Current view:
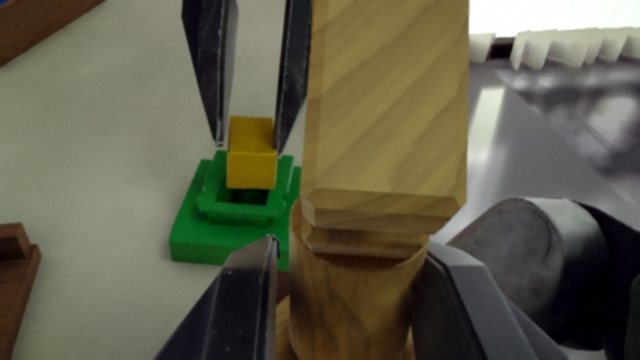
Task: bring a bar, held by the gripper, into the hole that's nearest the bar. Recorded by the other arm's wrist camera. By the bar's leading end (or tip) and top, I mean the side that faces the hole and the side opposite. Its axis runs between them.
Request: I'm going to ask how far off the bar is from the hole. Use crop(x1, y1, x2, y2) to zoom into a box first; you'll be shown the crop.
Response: crop(160, 100, 290, 230)
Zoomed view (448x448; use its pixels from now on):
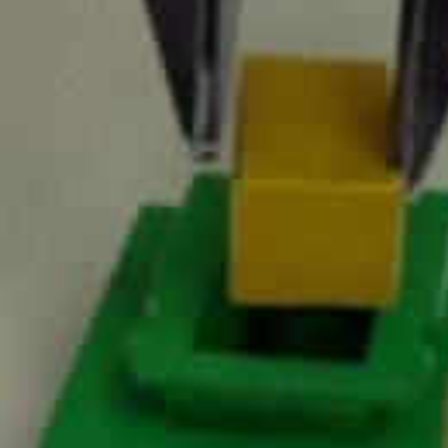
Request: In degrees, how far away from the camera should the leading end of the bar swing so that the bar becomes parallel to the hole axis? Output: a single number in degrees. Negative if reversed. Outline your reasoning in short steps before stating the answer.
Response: If it were straight, the bar would be seen about 54° from end-on
It's seen about 57° from end-on
Its top leans 57 - 54 = 3° away from the camera, so its leading end points toward the camera
Final answer: 3
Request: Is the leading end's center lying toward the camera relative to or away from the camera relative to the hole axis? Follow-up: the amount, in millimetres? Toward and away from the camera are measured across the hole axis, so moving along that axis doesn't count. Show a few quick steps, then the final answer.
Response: Leading end at (312, 236), hole at (301, 273)
Gap along the axis ≈ 3.8 mm
Pushed straight in, it lands at (313, 265)
Its miss has a component of 6.8 px away from the camera
Scale that way ≈ 5.85 px/mm
Offset = 6.8 / 5.85 = 1.2 mm
Final answer: 1.2 mm away
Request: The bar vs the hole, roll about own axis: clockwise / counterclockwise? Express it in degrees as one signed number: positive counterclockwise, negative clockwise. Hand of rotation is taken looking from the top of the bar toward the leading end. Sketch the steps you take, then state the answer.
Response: Across its leading end, its midline runs from (233, 233) to (390, 239)
Matched to the hole, that would run from (234, 226) to (389, 246)
So it's rolled about 10° counterclockwise
Final answer: 10
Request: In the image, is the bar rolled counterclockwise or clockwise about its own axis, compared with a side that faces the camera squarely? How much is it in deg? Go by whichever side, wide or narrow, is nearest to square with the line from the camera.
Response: 2 degrees counterclockwise
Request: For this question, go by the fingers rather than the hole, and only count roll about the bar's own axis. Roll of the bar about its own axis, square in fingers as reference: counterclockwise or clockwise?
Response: Counterclockwise
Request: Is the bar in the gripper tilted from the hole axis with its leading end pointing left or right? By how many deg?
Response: 5 degrees left
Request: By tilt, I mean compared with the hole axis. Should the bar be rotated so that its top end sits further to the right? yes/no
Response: no
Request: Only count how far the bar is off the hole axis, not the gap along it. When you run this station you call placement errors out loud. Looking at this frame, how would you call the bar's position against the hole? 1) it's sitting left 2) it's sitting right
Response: 2
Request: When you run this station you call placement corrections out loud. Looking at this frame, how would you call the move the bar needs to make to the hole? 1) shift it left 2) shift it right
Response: 1
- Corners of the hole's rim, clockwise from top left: (243, 190), (404, 202), (365, 366), (185, 352)
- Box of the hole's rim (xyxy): [185, 190, 404, 366]
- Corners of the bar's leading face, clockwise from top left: (236, 168), (385, 173), (396, 312), (229, 307)
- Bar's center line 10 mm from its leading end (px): (316, 152)
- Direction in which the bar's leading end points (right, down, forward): [-0.12, 0.82, 0.55]
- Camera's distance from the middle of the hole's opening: 19.0 cm
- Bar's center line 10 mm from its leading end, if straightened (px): (308, 155)
